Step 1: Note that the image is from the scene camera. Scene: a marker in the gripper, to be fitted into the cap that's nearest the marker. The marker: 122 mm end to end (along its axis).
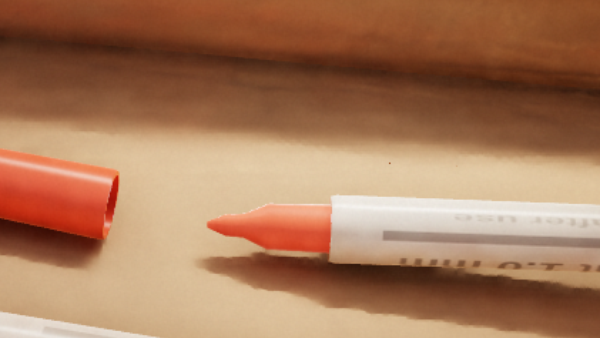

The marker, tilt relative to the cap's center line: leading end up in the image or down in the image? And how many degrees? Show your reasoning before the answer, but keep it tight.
Leading end at x=207, y=224
50 mm back along its center line: x=509, y=235
If it were straight, that would be at x=507, y=284
The difference has a component of 48.5 px up in the image
At about 6.09 px/mm, that's 48.5 / 6.09 = 8.0 mm
Its tail end leans asin(8.0 / 50) = 9° that way, so its leading end points down in the image
So: Down, 9°

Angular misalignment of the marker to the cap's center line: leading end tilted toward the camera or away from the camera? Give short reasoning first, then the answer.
If it were straight, the marker would be seen about 86° from end-on
It's seen about 90° from end-on
Its tail end leans 90 - 86 = 4° away from the camera, so its leading end points toward the camera
So: Toward
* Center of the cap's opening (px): x=111, y=205
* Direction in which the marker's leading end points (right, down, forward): [-1.00, -0.04, -0.05]
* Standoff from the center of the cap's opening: 16.0 mm
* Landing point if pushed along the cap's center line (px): x=111, y=205
